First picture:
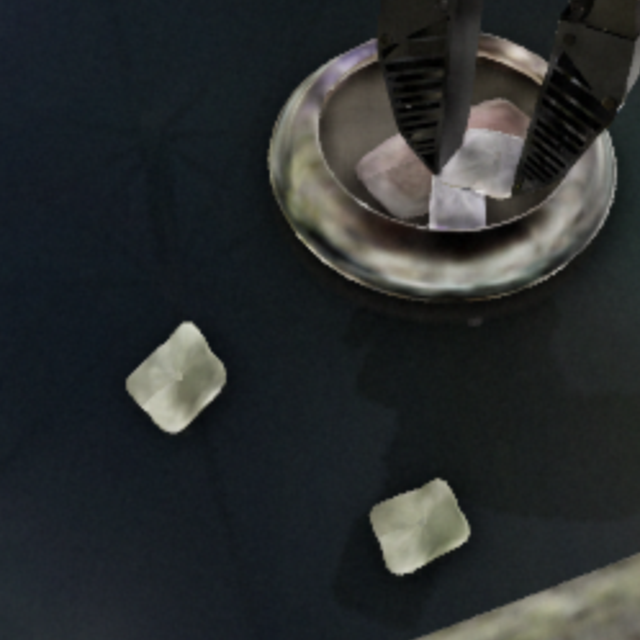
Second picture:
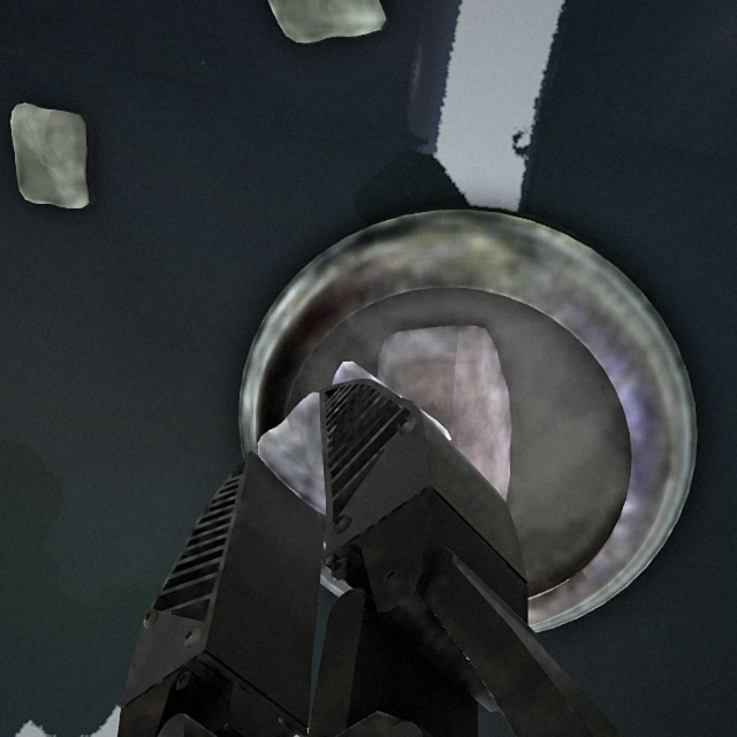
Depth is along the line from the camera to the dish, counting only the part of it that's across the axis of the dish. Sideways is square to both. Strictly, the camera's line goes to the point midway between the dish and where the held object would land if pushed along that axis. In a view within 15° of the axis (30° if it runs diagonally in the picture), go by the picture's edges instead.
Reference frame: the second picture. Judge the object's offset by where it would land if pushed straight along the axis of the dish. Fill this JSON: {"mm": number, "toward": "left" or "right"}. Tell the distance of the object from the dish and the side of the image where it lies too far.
{"mm": 27.8, "toward": "left"}
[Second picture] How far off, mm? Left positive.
27.8 mm
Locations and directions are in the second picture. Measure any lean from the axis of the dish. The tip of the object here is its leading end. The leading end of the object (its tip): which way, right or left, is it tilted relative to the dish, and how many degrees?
Left, 8°
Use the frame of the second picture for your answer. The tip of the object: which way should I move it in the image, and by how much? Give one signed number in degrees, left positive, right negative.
-8°
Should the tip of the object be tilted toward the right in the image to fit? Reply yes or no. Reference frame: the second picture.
yes
